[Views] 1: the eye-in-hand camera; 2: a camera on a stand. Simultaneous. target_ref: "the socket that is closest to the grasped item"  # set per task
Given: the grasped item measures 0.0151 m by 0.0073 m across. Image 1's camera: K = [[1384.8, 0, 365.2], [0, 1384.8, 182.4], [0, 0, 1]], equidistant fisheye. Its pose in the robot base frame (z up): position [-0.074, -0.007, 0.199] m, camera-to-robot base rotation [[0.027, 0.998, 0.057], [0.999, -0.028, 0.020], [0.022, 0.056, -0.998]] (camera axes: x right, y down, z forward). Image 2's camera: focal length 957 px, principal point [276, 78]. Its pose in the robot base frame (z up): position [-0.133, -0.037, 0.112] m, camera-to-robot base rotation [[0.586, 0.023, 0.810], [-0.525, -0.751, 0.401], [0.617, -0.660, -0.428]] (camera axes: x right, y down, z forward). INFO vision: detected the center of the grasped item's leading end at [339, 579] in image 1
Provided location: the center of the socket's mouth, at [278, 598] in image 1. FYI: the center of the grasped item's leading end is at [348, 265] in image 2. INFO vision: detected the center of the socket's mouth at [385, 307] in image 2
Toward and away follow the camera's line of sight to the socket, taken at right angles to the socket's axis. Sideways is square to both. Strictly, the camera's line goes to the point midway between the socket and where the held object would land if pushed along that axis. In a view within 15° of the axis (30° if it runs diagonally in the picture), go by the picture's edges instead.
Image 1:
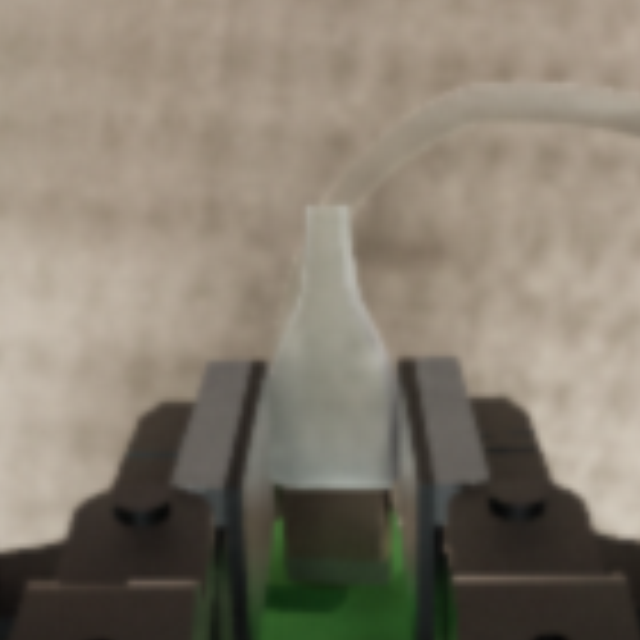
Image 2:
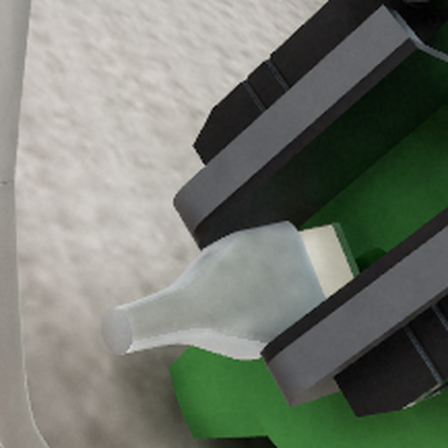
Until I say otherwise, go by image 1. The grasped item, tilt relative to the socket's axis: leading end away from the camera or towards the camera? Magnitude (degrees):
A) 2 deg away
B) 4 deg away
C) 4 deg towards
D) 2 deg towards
D
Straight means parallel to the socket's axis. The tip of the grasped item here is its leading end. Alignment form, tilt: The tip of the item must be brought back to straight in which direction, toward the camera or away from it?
The tip must be brought back 2° away from the camera.
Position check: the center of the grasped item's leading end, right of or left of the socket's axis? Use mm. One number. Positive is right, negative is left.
7.3
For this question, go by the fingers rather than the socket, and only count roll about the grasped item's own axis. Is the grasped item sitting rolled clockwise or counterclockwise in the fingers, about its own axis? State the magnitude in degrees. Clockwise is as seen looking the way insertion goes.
Clockwise, 14 deg
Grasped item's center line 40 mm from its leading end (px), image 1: [328, 241]
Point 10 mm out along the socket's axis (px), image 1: [274, 518]
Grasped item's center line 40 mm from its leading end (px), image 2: [144, 323]
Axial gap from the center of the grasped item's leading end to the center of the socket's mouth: 2.1 mm
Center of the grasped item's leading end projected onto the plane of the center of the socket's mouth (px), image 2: [356, 263]
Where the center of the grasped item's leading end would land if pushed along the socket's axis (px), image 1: [340, 596]
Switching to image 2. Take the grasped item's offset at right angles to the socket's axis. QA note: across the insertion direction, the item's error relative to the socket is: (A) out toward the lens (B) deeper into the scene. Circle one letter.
B
